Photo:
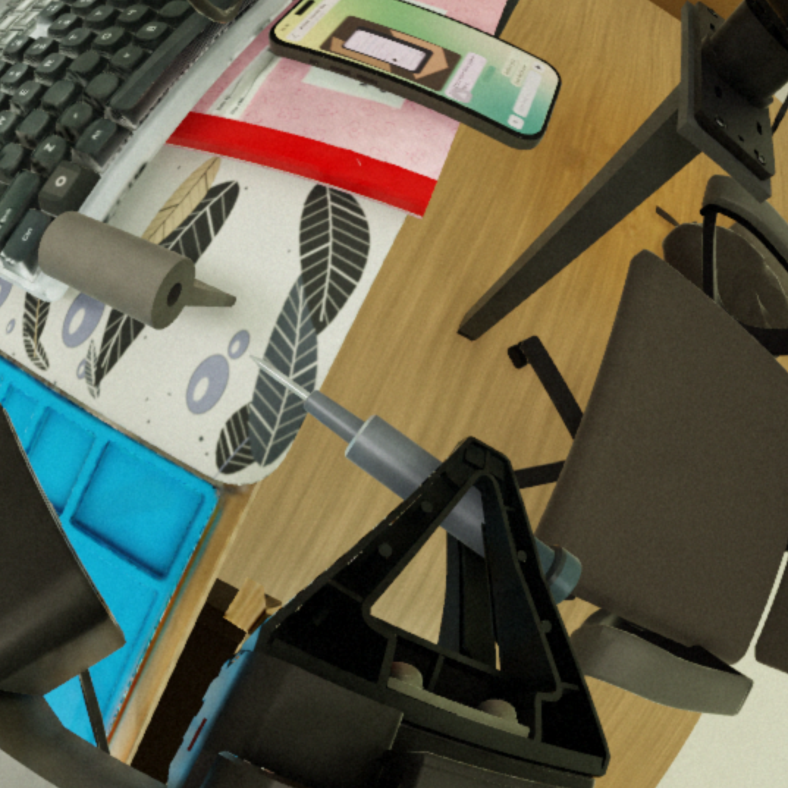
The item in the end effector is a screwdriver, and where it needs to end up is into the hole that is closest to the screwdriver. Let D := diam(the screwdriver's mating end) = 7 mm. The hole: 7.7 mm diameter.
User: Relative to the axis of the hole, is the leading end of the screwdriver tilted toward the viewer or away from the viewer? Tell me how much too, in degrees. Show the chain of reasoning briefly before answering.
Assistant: If it were straight, the screwdriver would be seen about 77° from end-on
It's seen about 70° from end-on
Its rear end leans 77 - 70 = 7° toward the viewer, so its leading end points away from the viewer
Answer: 7° away

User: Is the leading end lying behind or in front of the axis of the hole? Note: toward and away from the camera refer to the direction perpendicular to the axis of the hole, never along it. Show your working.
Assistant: Leading end at x=250, y=355, hole at x=174, y=294
Gap along the axis ≈ 30.2 mm
Pushed straight in, it lands at x=159, y=311
Its miss has a component of 5.9 px toward the viewer
Scale that way ≈ 1.42 px/mm
Offset = 5.9 / 1.42 = 4.2 mm
Answer: in front

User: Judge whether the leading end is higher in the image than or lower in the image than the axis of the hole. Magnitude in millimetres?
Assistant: 6.2 mm lower

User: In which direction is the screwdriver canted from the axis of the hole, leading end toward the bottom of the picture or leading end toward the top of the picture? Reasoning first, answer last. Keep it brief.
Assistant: Leading end at x=250, y=355
50 mm back along its center line: x=402, y=465
If it were straight, that would be at x=416, y=438
The difference has a component of 29.4 px toward the bottom of the picture
At about 3.82 px/mm, that's 29.4 / 3.82 = 7.7 mm
Its rear end leans asin(7.7 / 50) = 9° that way, so its leading end points toward the top of the picture
Answer: up
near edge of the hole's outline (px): x=169, y=292
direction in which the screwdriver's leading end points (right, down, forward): [-0.80, -0.58, 0.13]
